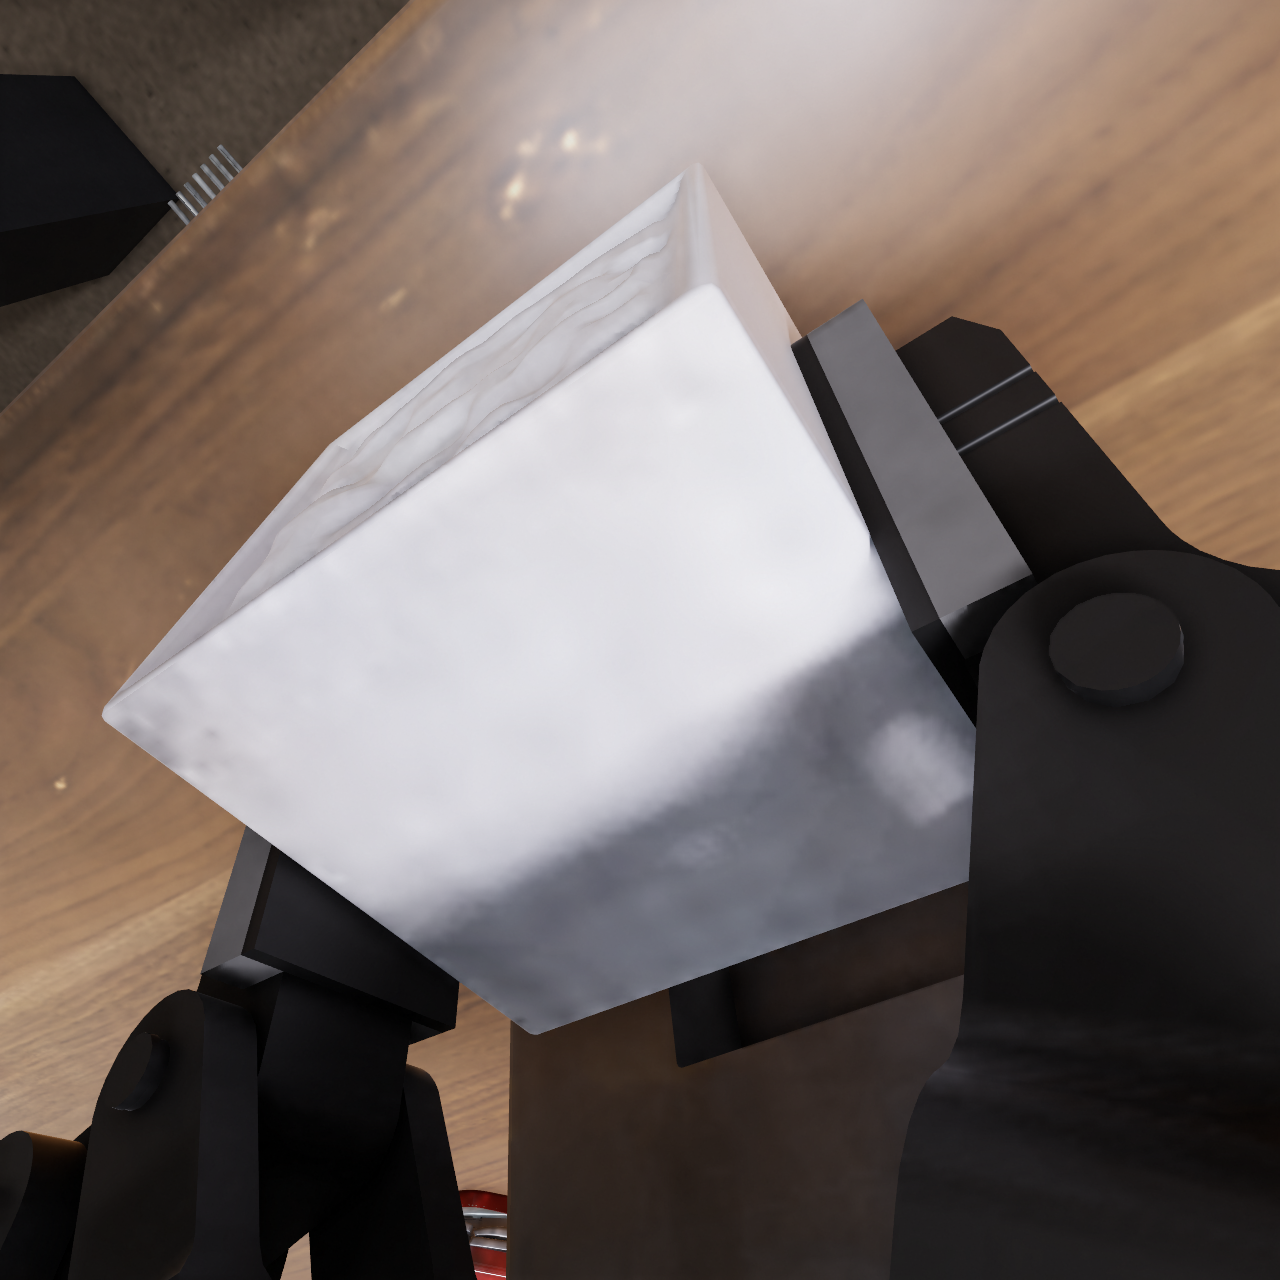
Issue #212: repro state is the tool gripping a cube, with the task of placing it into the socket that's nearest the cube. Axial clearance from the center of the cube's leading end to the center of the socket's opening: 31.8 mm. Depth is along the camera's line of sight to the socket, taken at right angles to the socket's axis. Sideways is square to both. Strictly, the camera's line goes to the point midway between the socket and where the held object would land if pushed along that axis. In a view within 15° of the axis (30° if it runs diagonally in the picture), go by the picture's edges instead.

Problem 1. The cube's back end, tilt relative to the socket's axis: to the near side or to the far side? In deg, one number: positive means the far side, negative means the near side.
+10

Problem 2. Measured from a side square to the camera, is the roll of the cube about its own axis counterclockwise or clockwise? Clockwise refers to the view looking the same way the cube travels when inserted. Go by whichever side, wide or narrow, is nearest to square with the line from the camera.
Clockwise

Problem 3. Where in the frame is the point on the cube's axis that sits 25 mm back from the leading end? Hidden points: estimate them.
(620, 613)

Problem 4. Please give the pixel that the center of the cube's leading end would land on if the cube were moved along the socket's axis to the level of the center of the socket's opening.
(865, 863)

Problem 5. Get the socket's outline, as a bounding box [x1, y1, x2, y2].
[643, 620, 1073, 1069]

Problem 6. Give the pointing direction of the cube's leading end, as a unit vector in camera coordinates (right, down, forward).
[0.58, 0.67, 0.47]

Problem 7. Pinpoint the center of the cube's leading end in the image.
(748, 762)

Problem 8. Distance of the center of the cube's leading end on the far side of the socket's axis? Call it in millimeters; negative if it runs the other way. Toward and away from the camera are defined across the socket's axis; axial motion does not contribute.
-10

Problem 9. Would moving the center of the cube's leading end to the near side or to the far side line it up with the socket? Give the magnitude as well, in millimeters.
Far side, 10 mm

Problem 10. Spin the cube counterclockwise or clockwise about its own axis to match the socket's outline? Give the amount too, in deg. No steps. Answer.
0°

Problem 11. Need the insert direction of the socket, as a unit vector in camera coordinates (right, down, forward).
[0.59, 0.53, 0.62]

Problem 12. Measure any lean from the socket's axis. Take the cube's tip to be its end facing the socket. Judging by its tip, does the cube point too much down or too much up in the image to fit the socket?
down

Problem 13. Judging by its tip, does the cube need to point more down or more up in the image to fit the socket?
up

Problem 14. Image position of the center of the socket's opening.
(809, 830)

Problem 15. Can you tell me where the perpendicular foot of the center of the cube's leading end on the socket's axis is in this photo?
(690, 731)
